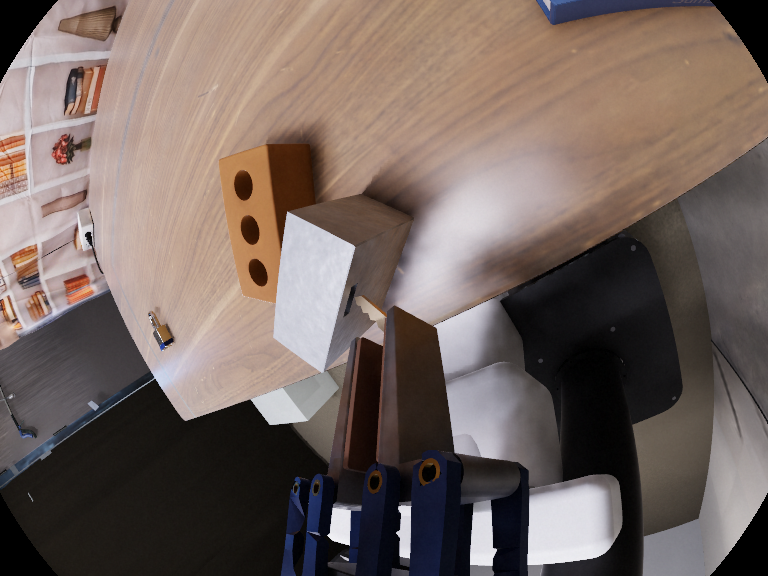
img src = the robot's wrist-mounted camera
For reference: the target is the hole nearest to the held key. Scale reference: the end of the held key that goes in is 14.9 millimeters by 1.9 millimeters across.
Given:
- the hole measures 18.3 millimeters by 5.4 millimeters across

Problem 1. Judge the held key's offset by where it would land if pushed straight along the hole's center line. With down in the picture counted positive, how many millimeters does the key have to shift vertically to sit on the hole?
3 mm
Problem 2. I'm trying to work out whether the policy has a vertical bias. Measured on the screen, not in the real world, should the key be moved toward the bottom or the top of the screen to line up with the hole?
Bottom
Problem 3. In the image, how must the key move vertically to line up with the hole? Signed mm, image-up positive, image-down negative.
-3 mm
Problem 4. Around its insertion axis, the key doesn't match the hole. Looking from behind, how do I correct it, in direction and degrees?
Counter-clockwise by 5°
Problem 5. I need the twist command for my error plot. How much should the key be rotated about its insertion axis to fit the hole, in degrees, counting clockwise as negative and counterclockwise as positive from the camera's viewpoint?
5°
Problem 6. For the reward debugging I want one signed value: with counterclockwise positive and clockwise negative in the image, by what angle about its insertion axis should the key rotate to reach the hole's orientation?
5°
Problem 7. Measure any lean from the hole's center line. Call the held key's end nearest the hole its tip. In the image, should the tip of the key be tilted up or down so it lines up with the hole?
down
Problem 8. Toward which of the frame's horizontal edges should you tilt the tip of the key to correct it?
Toward the bottom edge
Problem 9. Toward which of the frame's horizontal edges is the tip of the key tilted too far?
Toward the top edge
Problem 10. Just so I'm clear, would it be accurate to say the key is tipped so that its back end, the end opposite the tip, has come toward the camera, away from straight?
Yes
